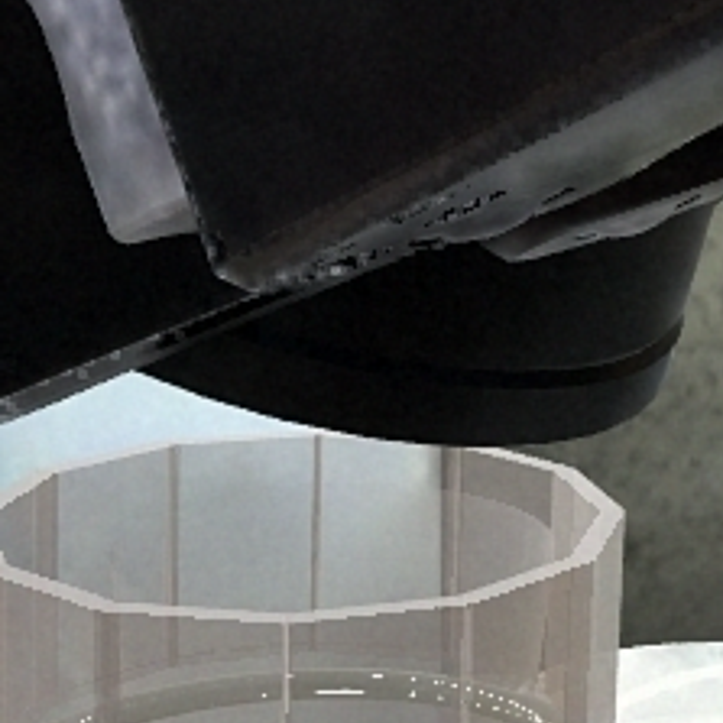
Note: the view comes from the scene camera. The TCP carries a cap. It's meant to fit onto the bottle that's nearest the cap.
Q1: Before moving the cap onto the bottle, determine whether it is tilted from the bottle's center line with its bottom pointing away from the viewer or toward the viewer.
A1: away

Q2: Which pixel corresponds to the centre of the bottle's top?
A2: (304, 513)

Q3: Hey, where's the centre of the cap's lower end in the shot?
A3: (313, 267)

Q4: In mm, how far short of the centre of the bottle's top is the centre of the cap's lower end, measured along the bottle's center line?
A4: 14.1 mm

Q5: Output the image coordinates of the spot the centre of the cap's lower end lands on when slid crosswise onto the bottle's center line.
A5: (310, 269)

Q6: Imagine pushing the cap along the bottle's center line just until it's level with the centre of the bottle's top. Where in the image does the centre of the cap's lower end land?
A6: (308, 510)

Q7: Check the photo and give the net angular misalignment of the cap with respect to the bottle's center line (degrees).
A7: 18
